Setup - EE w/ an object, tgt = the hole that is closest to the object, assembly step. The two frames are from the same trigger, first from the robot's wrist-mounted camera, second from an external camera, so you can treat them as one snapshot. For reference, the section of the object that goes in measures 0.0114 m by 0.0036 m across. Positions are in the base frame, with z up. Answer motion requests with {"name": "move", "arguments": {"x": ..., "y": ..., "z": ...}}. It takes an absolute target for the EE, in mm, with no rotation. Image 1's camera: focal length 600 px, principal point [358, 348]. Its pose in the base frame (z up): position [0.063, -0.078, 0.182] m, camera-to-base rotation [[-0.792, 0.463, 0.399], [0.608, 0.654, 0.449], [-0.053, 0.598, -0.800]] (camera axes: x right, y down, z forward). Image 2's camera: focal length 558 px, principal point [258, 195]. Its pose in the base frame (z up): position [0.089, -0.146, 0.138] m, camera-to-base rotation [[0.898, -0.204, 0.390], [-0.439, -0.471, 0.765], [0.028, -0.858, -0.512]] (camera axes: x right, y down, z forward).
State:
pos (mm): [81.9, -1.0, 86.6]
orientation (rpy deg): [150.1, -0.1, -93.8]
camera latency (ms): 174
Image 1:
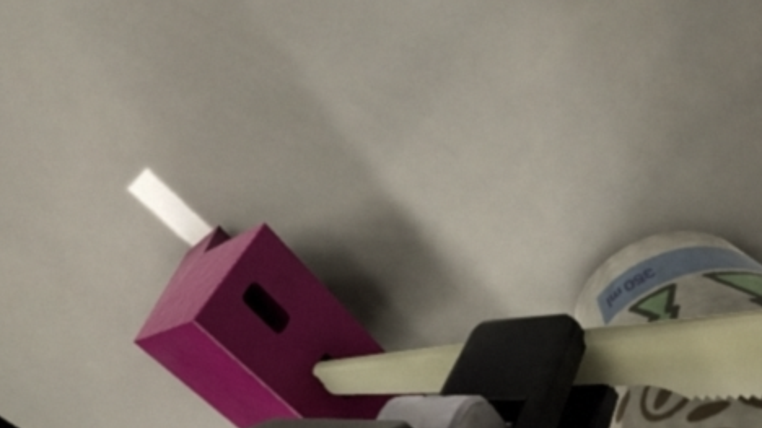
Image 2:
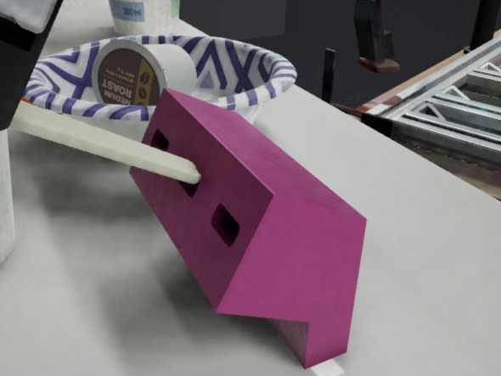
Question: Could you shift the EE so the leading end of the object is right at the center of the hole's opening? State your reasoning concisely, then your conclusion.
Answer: Now at [81.9, -1.0, 86.6]
Move by [-1.5, 3.9, -3.5]
x: 81.9 - 1.5 = 80.4
y: -1.0 + 3.9 = 2.9
z: 86.6 - 3.5 = 83.1
=> {"name": "move", "arguments": {"x": 80.4, "y": 2.9, "z": 83.1}}
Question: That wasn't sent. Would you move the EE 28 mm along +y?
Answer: {"name": "move", "arguments": {"x": 81.9, "y": 27.0, "z": 86.6}}
